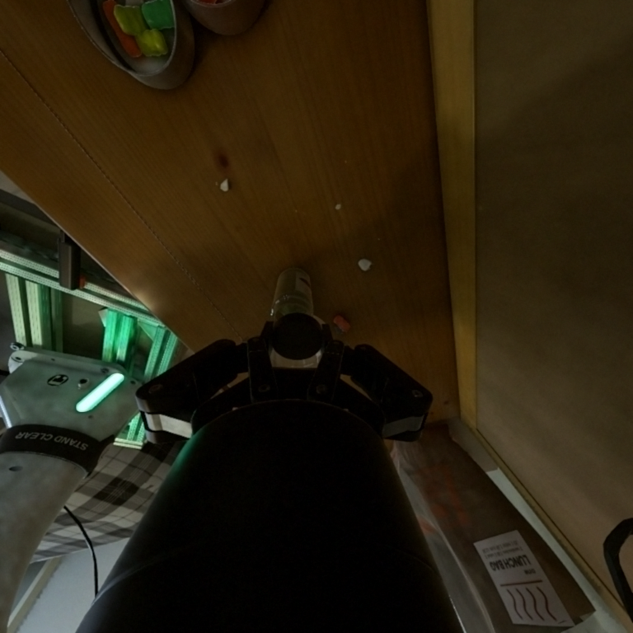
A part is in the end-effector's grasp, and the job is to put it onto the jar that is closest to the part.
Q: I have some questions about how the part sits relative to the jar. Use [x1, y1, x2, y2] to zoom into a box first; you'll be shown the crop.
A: [250, 270, 350, 370]
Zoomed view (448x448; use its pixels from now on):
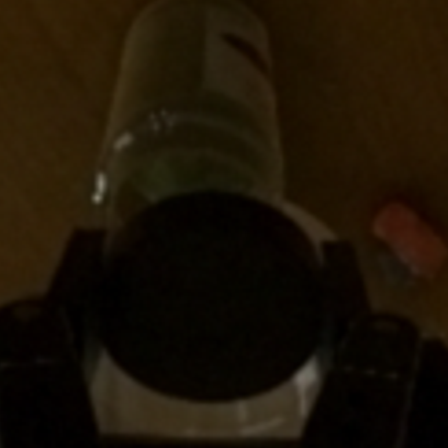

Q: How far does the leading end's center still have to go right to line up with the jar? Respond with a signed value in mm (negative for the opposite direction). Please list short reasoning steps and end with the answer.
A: Leading end at (213, 282), jar at (188, 226)
Gap along the axis ≈ 16.1 mm
Pushed straight on, it lands at (213, 235)
Its miss has a component of 25.6 px right
Scale that way ≈ 4.73 px/mm
Offset = 25.6 / 4.73 = 5.4 mm
Answer: -5.4

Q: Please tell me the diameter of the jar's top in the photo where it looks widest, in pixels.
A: 183 px

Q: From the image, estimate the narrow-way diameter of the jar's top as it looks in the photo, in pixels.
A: 149 px

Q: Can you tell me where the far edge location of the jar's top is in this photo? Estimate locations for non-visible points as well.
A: (186, 298)

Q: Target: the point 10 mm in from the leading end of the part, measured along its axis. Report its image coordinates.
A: (211, 316)

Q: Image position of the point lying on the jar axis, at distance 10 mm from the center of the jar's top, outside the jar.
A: (186, 254)

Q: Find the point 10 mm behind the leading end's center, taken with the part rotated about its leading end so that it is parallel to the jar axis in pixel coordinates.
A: (212, 315)
